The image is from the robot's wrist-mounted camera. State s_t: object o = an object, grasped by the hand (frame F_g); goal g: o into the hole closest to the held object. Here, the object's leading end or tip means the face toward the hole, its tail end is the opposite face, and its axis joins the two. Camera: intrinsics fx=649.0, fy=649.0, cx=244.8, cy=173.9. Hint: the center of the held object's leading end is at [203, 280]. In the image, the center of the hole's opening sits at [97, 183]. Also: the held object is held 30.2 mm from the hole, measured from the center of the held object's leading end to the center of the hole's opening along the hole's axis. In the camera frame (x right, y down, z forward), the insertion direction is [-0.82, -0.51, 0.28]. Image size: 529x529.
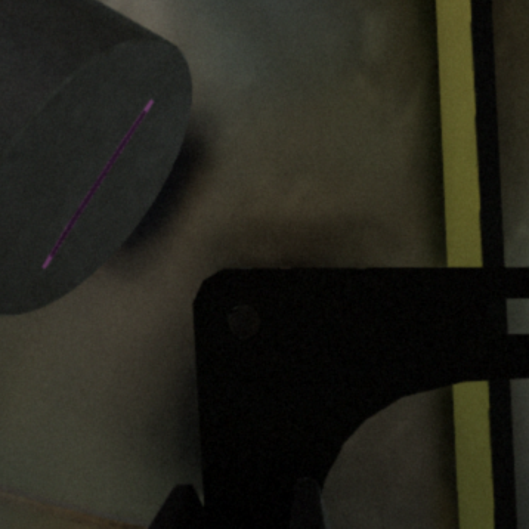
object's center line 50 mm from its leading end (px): [398, 474]
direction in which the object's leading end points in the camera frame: [-0.72, -0.65, 0.25]
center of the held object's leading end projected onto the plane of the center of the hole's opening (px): [88, 201]
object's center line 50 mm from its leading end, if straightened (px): [428, 436]

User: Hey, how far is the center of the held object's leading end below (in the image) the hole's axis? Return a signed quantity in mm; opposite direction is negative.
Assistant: 4.1

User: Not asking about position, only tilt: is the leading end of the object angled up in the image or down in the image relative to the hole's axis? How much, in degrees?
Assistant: up, 10 degrees

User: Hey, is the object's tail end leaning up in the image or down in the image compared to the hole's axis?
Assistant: down

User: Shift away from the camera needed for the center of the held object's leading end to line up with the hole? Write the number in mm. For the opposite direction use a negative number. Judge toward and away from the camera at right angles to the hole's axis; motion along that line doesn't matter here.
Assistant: -1.6

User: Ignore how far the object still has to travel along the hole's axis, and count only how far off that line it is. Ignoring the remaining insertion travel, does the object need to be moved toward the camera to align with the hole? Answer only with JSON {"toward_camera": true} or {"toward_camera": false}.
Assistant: {"toward_camera": true}
